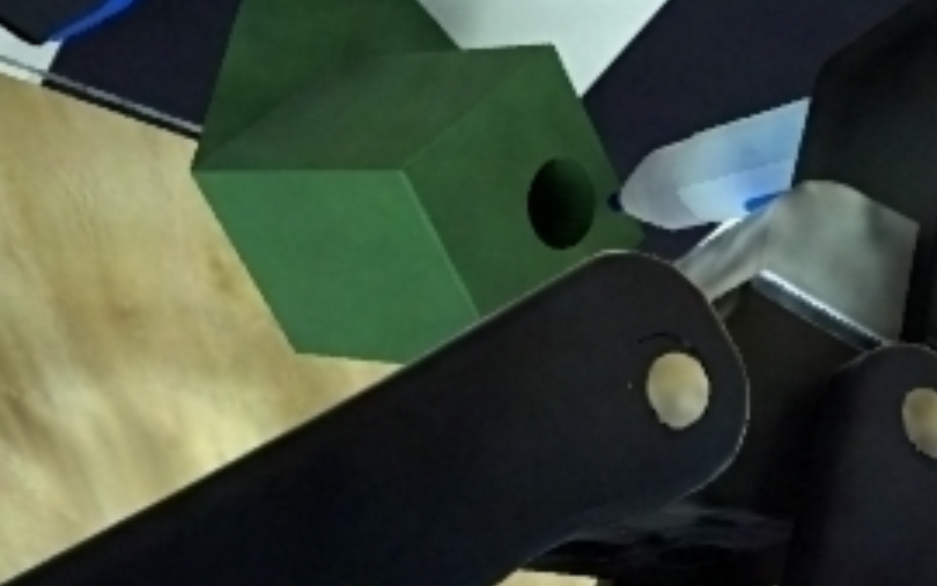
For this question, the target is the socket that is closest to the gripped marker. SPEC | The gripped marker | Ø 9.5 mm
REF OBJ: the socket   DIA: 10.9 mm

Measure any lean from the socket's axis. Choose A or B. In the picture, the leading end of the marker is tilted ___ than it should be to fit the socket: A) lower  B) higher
A

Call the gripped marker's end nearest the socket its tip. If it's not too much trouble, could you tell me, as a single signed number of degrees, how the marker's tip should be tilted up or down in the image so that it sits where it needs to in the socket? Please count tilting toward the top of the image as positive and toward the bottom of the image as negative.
+7.6°

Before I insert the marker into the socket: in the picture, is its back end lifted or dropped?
Lifted

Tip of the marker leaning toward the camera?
No

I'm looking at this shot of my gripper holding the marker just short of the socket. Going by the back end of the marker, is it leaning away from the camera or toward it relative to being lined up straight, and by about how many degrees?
Toward the camera, 17.0°

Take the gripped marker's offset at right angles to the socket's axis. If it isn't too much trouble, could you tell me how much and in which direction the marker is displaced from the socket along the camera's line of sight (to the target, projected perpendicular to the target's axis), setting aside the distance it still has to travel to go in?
3 mm toward the camera
